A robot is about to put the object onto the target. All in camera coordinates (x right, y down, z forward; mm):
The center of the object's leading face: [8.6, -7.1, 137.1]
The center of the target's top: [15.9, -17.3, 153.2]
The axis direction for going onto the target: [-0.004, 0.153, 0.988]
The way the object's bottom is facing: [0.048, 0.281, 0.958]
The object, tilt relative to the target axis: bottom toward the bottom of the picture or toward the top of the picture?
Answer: down

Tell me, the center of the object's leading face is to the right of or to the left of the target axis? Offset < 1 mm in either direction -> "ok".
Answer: left

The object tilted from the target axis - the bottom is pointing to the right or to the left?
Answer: right

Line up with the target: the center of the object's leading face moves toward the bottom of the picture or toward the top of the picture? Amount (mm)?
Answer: up, 13 mm
